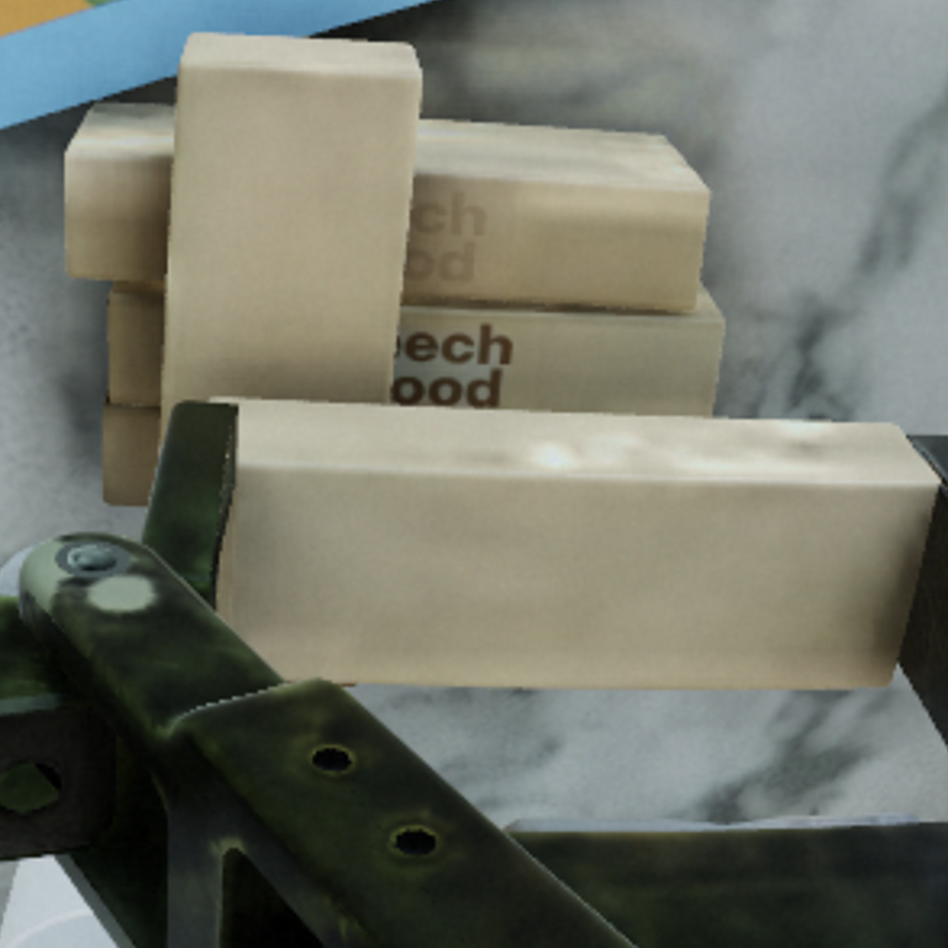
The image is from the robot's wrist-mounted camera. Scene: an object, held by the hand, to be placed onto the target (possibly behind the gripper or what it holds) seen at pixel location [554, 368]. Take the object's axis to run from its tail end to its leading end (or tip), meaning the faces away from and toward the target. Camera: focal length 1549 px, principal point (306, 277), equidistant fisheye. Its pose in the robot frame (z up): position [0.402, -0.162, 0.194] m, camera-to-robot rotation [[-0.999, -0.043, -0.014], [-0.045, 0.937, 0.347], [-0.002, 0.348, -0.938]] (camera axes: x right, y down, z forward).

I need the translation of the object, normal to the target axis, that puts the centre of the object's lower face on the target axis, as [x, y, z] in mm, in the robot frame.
[-2.8, -7.3, 0.0]
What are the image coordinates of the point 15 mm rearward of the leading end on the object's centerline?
(572, 586)
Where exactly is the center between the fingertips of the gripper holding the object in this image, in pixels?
(558, 469)
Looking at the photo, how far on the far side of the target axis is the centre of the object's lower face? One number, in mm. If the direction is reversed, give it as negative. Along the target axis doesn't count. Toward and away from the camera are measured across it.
5.7
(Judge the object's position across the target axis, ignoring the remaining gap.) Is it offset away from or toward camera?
Away
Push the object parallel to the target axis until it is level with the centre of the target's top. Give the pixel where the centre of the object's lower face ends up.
(525, 422)
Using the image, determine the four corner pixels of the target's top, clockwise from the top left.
(383, 303), (730, 317), (712, 429), (376, 418)
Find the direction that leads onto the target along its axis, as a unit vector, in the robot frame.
[0.00, 0.00, -1.00]
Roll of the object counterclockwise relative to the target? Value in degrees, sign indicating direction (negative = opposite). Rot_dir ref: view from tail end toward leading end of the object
0
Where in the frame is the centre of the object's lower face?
(552, 516)
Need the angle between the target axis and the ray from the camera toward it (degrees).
25 degrees
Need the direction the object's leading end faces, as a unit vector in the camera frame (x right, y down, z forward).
[0.01, -0.33, 0.94]
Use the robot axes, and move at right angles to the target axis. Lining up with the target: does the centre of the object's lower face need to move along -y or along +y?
-y
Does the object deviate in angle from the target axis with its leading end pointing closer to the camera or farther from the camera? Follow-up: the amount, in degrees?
Farther, 1 degree
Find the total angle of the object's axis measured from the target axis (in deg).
1 degree
